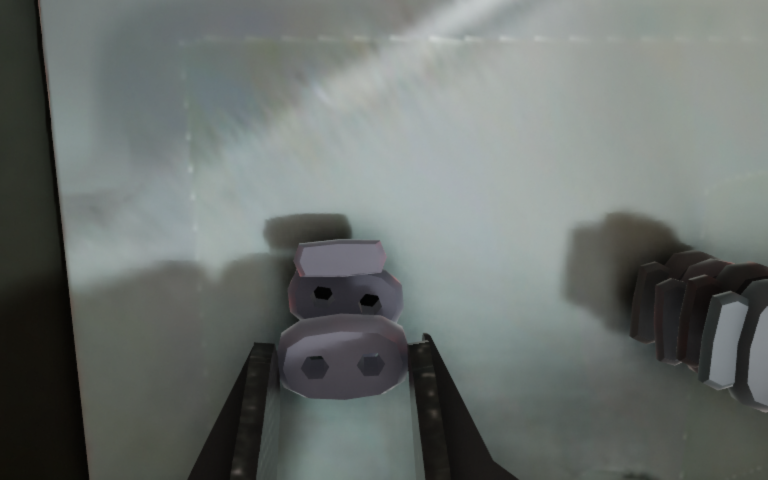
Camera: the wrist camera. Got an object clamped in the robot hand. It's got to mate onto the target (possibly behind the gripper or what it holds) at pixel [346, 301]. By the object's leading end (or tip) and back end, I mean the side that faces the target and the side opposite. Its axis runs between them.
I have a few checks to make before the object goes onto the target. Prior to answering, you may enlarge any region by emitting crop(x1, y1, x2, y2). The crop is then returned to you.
crop(210, 180, 460, 430)
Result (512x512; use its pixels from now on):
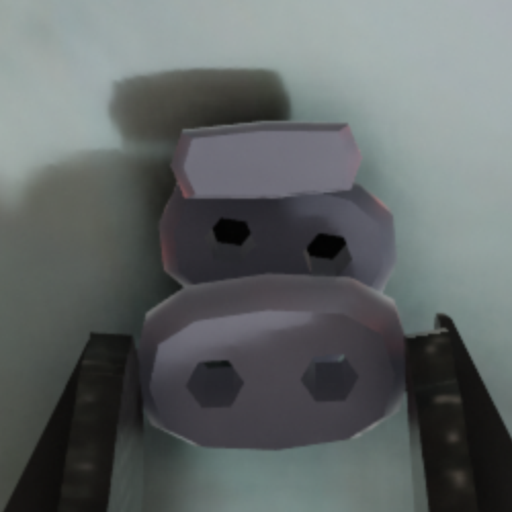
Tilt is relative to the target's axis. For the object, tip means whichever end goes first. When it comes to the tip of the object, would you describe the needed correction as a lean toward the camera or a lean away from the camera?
Away
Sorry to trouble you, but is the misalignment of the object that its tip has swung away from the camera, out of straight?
No
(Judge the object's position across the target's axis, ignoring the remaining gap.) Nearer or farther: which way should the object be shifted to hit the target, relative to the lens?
Nearer
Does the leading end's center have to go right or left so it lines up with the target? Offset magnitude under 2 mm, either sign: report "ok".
ok
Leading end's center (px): (273, 342)
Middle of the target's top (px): (279, 249)
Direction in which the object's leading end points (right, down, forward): [-0.04, -0.26, 0.96]
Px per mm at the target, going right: 11.0
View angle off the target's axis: 14 deg
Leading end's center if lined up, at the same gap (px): (280, 280)
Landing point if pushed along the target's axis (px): (273, 306)
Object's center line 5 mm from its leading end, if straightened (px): (273, 362)
